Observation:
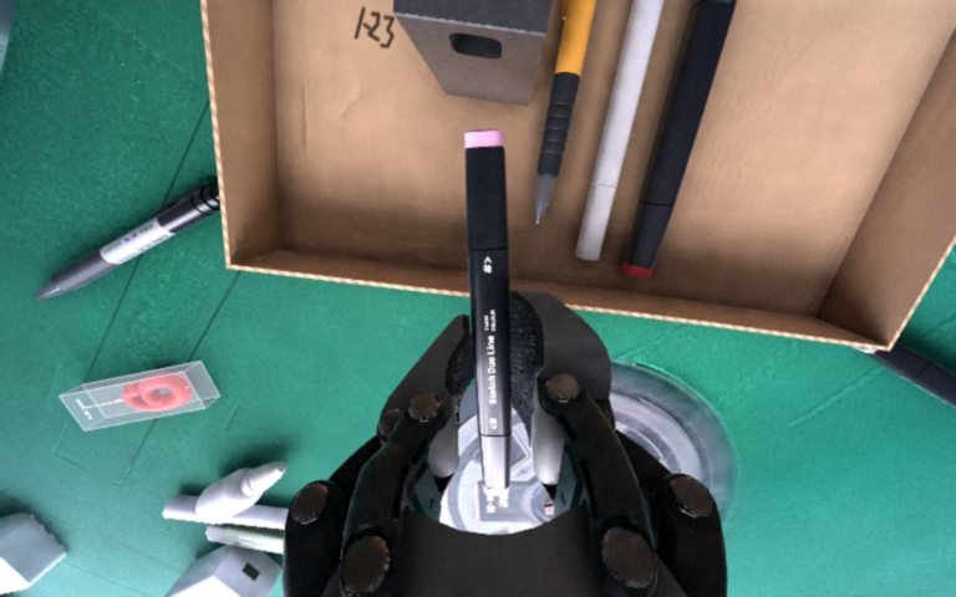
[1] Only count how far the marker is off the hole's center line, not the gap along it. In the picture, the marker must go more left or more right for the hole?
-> More left

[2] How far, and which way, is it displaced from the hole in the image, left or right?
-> 6.0 mm right

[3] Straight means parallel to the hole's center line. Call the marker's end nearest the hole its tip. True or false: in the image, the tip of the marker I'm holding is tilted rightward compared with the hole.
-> False

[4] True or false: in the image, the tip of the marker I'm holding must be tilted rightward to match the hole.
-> True
